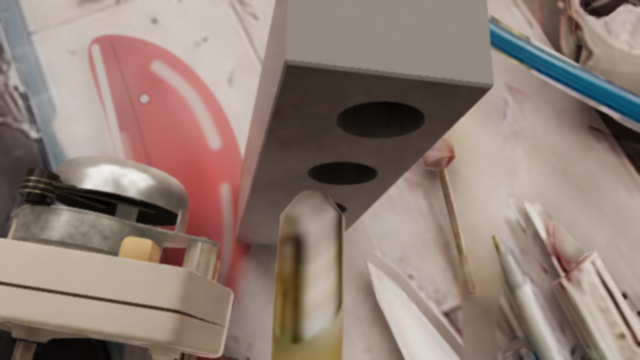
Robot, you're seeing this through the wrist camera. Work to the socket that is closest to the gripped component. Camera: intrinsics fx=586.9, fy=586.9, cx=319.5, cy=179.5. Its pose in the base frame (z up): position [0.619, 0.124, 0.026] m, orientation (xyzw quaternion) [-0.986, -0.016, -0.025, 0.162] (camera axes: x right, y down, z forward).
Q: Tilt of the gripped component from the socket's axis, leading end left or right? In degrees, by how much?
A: 1° right

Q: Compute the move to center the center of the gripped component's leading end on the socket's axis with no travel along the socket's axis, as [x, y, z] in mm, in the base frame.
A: [6.7, 0.0, -5.1]

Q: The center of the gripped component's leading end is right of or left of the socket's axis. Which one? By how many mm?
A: 6.4 mm left

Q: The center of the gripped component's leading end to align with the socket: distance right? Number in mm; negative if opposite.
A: 6.4

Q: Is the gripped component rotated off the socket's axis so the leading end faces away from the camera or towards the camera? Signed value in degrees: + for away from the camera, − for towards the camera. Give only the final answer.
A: -1

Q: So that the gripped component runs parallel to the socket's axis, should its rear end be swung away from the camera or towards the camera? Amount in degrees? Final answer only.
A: 1° towards

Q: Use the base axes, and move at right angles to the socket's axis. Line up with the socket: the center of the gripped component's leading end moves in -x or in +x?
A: +x

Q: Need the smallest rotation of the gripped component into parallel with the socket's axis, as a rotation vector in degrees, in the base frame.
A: [-1, 0, 1]

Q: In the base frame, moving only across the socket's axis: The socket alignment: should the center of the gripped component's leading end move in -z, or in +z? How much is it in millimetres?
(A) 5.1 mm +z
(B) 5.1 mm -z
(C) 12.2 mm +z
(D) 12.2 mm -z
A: B

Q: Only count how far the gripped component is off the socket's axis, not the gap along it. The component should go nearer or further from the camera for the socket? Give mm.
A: Further, 5.5 mm.
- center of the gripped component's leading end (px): (313, 194)
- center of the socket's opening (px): (342, 174)
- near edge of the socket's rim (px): (343, 161)
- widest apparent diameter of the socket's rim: 71 px
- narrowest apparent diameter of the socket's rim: 23 px
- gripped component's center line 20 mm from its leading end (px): (309, 287)
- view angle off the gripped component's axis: 74°
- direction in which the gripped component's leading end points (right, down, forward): [0.03, -0.95, 0.30]

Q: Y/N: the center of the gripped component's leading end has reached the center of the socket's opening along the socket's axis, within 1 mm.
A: no
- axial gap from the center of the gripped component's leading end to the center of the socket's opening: 6.7 mm
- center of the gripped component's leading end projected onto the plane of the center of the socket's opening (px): (314, 165)
